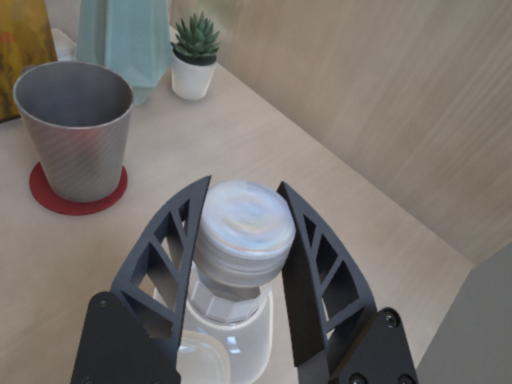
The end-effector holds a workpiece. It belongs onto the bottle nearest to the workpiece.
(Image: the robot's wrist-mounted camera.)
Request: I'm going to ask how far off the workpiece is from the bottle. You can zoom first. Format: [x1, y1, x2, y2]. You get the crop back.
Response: [110, 140, 300, 330]
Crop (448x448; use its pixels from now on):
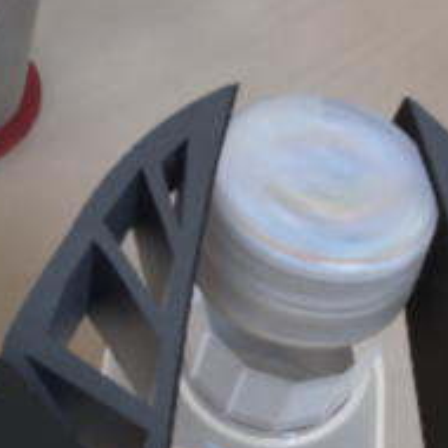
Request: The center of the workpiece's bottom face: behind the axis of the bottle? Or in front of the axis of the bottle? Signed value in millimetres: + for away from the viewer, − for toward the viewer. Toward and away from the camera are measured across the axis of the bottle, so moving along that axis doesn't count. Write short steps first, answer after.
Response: Bottom at (300, 249), bottle at (294, 294)
Gap along the axis ≈ 3.4 mm
Pushed straight on, it lands at (295, 260)
Its miss has a component of 31.9 px away from the viewer
Scale that way ≈ 4.84 px/mm
Offset = 31.9 / 4.84 = 6.6 mm
Answer: +6.6
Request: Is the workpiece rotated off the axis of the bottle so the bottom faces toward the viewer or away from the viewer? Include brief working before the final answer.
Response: Bottom at (300, 249)
20 mm back along its center line: (327, 172)
If it were straight, that would be at (328, 182)
The difference has a component of 9.0 px away from the viewer
At about 4.81 px/mm, that's 9.0 / 4.81 = 1.9 mm
Its back end leans asin(1.9 / 20) = 5° that way, so its bottom points toward the viewer
Answer: toward
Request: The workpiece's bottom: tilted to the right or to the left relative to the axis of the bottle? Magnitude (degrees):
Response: 2° right
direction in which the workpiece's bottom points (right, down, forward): [-0.25, 0.71, 0.65]
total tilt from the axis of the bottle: 6°
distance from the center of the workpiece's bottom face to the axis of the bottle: 6.9 mm
